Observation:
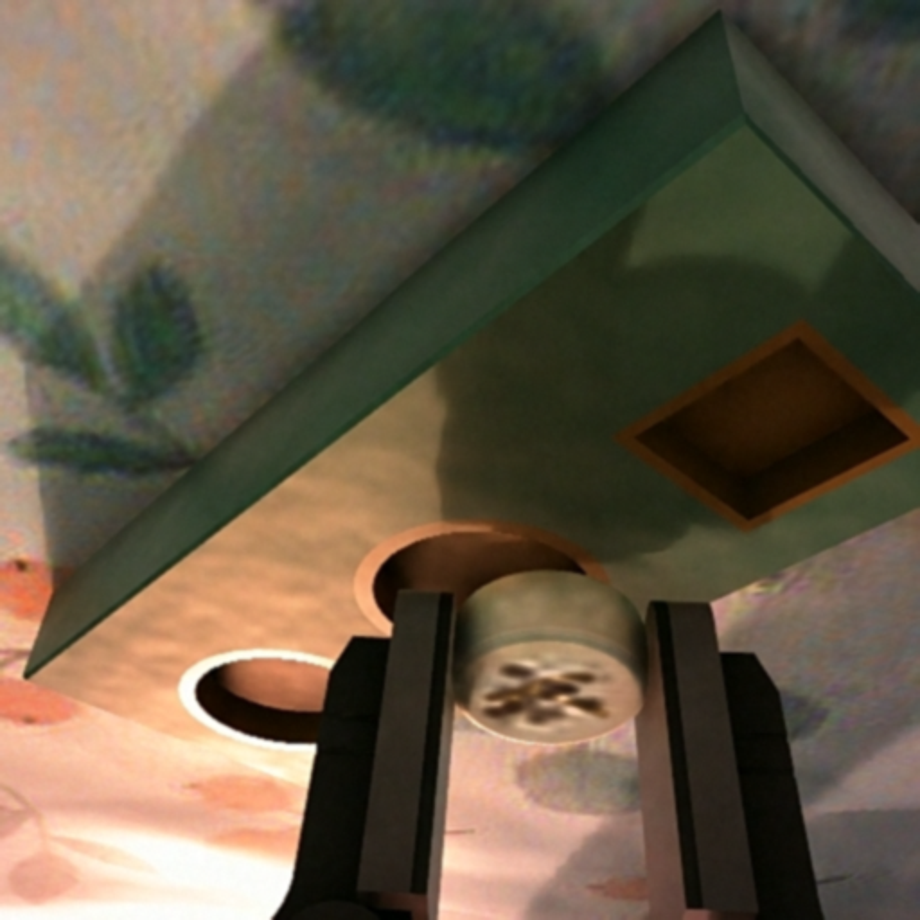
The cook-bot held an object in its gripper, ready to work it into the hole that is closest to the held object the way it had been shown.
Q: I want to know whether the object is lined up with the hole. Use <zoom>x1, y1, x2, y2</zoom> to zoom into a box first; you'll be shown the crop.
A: <zoom>250, 390, 780, 920</zoom>
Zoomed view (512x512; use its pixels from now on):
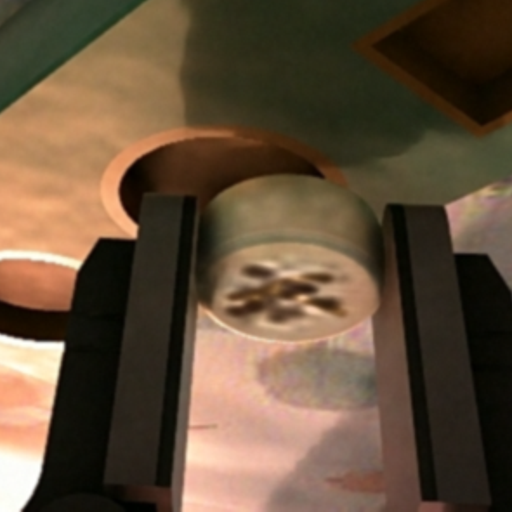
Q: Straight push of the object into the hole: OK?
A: No. Swing the object's tail end 6 degrees to the far side, pivoting on its leading end. Shift the object 8.5 mm left. Then slide it straight in.
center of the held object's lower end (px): (288, 229)
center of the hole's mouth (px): (224, 199)
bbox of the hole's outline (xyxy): [118, 136, 331, 253]
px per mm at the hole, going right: 7.4
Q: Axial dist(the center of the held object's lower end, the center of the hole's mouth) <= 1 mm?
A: no
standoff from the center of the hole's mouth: 4.8 mm
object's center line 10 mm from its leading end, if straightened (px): (288, 299)
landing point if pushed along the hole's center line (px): (288, 198)
